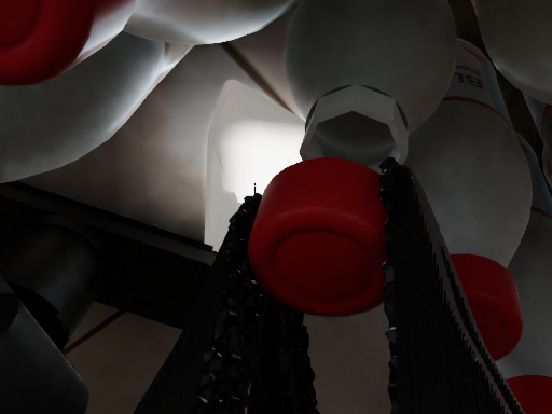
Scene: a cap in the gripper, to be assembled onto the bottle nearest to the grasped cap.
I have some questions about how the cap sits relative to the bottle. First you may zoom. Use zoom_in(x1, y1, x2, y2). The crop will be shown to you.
zoom_in(170, 60, 470, 360)
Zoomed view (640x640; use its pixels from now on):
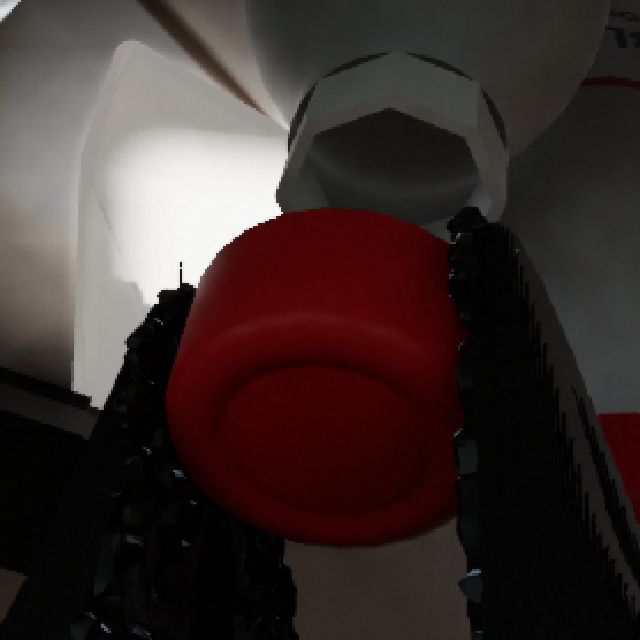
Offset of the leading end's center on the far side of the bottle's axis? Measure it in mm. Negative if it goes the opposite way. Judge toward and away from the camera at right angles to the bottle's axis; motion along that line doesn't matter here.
4.1
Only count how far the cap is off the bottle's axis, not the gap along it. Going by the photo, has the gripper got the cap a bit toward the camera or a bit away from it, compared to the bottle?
A bit away from the camera, 4.1 mm.
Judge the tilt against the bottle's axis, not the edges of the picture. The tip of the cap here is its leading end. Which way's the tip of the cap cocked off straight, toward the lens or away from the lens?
Toward
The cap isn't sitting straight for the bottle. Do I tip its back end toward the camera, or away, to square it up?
Toward
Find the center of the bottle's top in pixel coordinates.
(388,200)
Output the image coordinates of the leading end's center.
(345,337)
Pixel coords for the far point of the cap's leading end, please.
(326,444)
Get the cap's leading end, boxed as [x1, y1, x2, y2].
[192, 207, 506, 447]
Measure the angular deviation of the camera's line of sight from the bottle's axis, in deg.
29
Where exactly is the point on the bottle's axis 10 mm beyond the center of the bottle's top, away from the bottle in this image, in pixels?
(380,250)
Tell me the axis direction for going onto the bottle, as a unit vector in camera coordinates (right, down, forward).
[0.19, -0.56, 0.80]
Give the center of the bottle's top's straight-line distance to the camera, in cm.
12.6 cm
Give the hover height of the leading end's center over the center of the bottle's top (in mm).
19.7
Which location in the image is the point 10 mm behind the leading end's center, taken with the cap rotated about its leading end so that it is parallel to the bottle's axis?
(332,403)
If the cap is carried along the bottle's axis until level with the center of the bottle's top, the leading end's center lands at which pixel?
(365,231)
